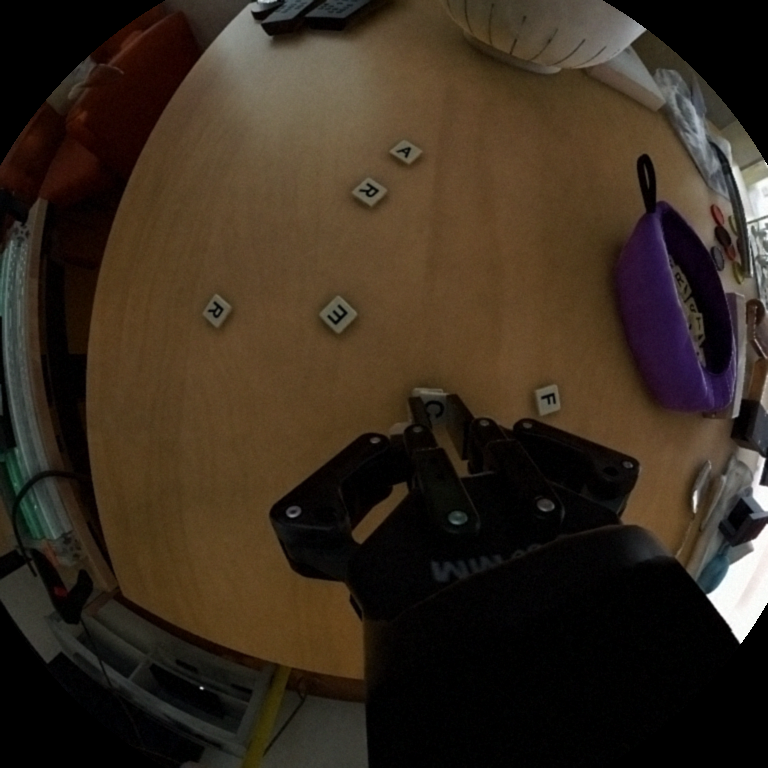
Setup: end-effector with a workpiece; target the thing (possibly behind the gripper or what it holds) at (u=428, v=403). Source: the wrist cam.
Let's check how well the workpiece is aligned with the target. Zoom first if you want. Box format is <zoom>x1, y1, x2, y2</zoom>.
<zoom>390, 360, 490, 460</zoom>
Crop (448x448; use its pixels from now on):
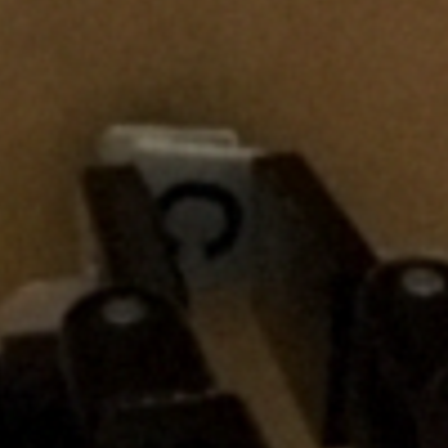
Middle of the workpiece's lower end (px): (189, 212)
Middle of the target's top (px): (170, 196)
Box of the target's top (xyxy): [100, 126, 240, 264]
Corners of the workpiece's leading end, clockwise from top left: (129, 134), (272, 149), (246, 286), (106, 274)
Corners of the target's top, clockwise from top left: (107, 126), (240, 132), (232, 264), (100, 260)

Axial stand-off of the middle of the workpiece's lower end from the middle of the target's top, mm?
Can't tell exactly when looking along the axis: about 2 to 23 mm. A look from the side would help.
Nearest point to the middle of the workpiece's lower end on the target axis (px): (187, 213)

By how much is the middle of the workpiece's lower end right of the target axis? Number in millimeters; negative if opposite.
0.2

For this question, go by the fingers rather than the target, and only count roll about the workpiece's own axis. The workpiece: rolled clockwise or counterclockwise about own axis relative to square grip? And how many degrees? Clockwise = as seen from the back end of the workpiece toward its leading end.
Clockwise, 11°

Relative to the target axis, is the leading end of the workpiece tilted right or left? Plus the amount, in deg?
Hard to tell from this view: somewhere between 13° left and 23° right. I'd look again from closer, or from another side.

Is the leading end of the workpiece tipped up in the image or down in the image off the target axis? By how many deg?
Unclear from this view: somewhere between 19° up and 17° down. A closer look or another angle would help.

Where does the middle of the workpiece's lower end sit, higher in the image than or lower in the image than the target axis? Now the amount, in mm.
Higher, 0.1 mm

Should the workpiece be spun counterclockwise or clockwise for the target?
Counterclockwise

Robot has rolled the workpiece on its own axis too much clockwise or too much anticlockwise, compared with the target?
clockwise
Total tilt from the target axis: 11°
